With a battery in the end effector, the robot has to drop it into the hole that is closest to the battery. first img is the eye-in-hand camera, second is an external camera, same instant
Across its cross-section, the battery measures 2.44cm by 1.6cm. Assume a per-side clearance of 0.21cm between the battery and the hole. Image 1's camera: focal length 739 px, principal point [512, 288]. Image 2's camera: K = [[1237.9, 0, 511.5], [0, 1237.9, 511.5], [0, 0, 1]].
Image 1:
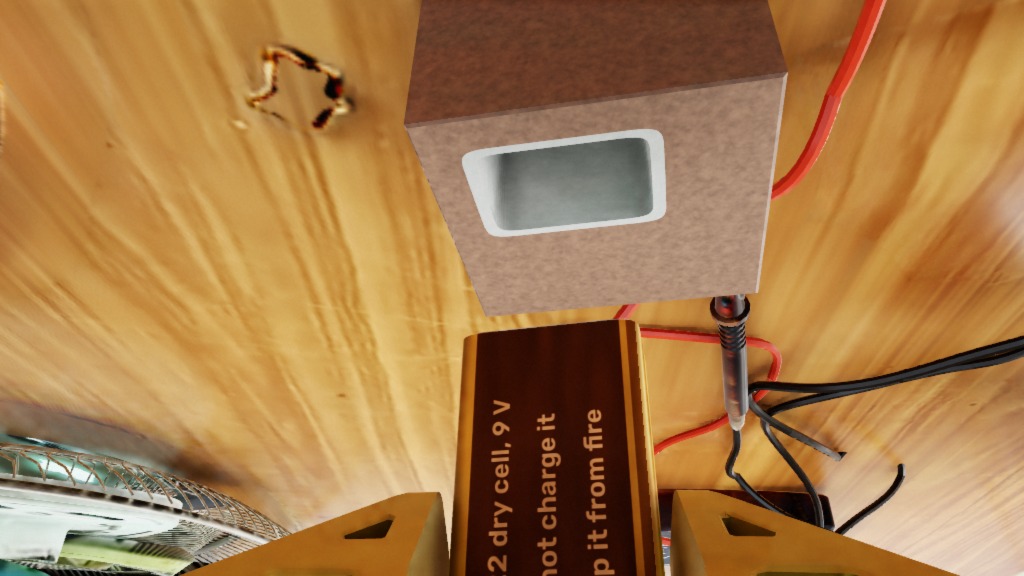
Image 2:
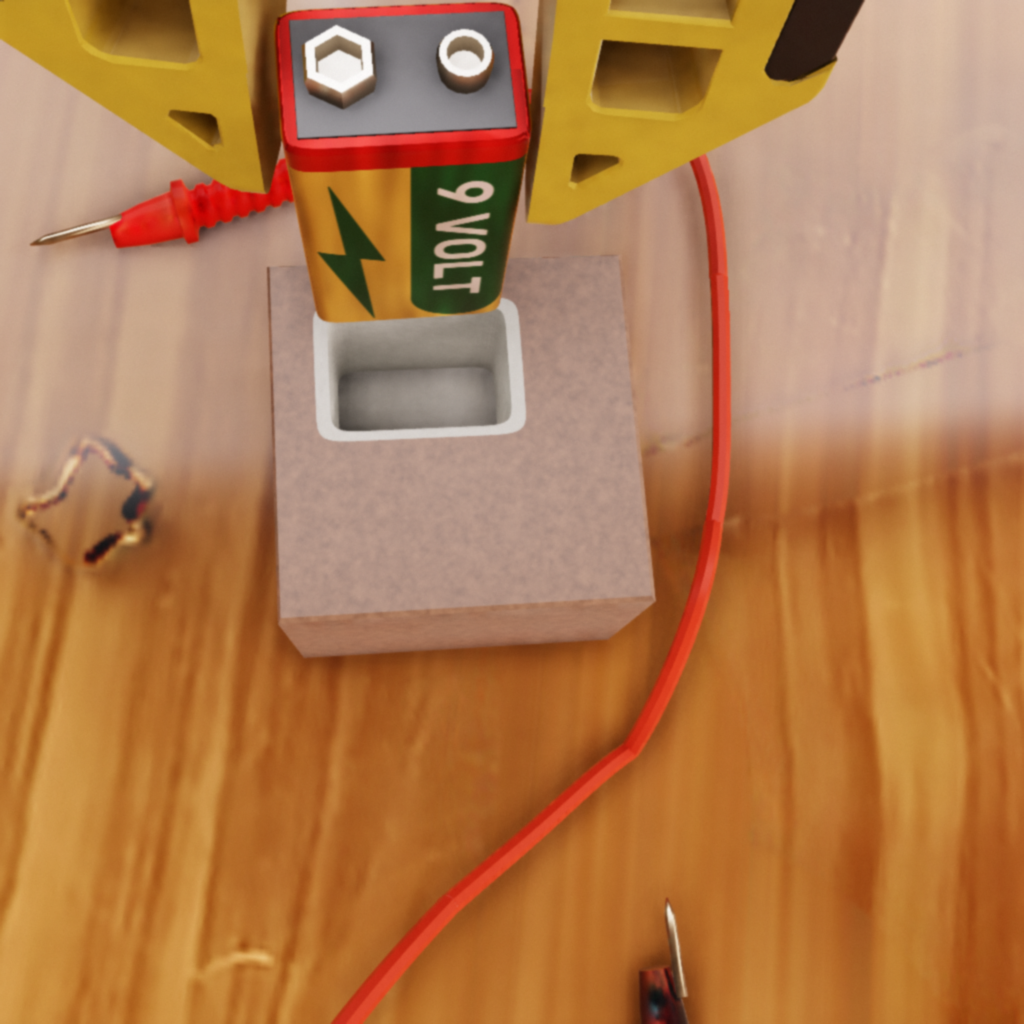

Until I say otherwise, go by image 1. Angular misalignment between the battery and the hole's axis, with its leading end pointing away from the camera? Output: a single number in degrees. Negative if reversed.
-1
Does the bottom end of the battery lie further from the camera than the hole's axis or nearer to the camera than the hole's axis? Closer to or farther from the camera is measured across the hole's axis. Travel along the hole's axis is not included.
Nearer
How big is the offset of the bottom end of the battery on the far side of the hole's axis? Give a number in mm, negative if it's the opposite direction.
-2.6
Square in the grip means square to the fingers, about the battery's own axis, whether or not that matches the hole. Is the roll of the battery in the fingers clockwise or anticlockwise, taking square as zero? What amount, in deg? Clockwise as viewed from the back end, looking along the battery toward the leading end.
9 degrees anticlockwise
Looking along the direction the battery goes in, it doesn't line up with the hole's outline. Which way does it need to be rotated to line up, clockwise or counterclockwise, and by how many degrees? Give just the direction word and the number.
clockwise 2
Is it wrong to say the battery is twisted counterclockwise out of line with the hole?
No
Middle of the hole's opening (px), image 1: [567, 187]
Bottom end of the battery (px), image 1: [556, 350]
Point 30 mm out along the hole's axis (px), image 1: [571, 339]
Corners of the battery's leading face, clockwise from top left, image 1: [459, 331], [637, 312], [647, 367], [488, 381]
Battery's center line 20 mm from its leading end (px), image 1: [559, 486]
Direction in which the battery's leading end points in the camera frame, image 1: [0.02, -0.83, 0.55]
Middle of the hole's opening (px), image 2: [419, 368]
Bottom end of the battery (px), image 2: [405, 264]
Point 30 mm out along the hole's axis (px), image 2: [420, 293]
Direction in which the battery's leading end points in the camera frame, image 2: [-0.08, 0.21, 0.97]
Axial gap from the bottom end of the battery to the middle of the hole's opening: 33.3 mm
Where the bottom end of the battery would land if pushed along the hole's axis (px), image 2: [406, 351]
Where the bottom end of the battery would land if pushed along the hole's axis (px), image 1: [554, 177]
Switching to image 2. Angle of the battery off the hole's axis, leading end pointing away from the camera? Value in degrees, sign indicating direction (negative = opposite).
1
